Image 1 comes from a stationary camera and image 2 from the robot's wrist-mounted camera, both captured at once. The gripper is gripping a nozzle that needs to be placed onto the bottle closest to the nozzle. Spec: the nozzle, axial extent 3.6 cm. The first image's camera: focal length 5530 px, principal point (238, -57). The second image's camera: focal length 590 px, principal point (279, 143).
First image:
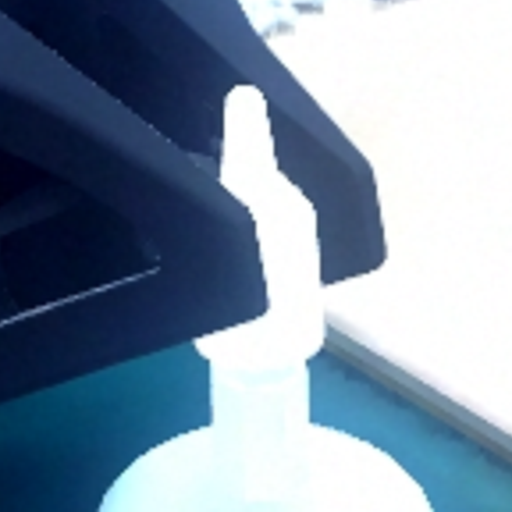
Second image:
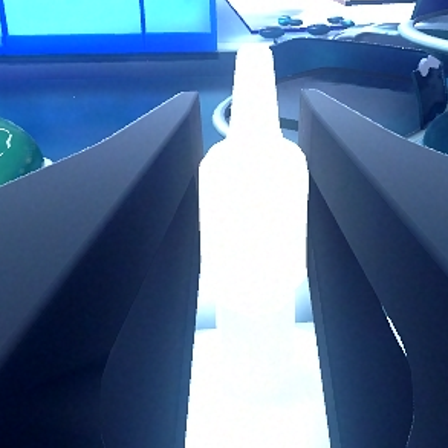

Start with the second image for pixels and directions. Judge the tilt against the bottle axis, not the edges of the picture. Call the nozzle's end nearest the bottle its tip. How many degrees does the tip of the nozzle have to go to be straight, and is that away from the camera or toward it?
2°, toward the camera
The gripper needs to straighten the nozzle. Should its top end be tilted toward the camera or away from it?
away
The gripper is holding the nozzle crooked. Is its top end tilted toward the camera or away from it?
toward
